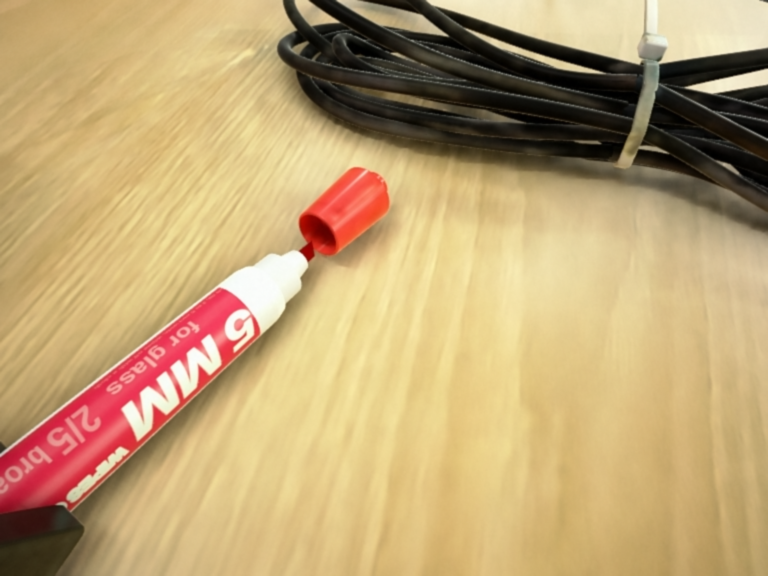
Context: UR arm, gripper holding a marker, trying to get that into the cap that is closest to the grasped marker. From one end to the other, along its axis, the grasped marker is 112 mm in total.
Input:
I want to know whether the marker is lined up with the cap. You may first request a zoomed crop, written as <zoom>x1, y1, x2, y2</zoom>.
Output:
<zoom>240, 180, 360, 300</zoom>
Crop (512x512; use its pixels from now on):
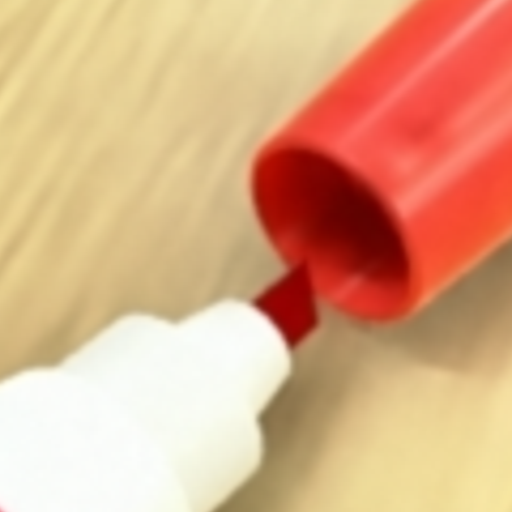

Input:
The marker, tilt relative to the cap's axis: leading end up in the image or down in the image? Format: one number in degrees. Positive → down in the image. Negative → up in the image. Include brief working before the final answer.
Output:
Leading end at (308, 277)
20 mm back along its center line: (100, 453)
If it were straight, that would be at (99, 455)
The difference has a component of 1.7 px up in the image
At about 16.3 px/mm, that's 1.7 / 16.3 = 0.1 mm
Its tail end leans asin(0.1 / 20) = 0° that way
=> 0

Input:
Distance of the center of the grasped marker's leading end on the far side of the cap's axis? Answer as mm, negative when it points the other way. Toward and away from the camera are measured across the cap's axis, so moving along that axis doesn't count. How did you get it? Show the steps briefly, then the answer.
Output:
Leading end at (308, 277), cap at (332, 232)
Gap along the axis ≈ 2.5 mm
Pushed straight in, it lands at (332, 256)
Its miss has a component of 15.1 px away from the camera
Scale that way ≈ 8.04 px/mm
Offset = 15.1 / 8.04 = 1.9 mm
=> 1.9

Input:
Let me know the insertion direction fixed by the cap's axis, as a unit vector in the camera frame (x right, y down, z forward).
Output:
[0.57, -0.60, 0.56]

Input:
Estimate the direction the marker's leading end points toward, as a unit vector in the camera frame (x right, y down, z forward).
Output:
[0.57, -0.59, 0.57]

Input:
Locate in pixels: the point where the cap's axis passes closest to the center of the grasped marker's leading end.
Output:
(307, 253)

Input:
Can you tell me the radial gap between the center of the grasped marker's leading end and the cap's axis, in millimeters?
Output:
2.3 mm
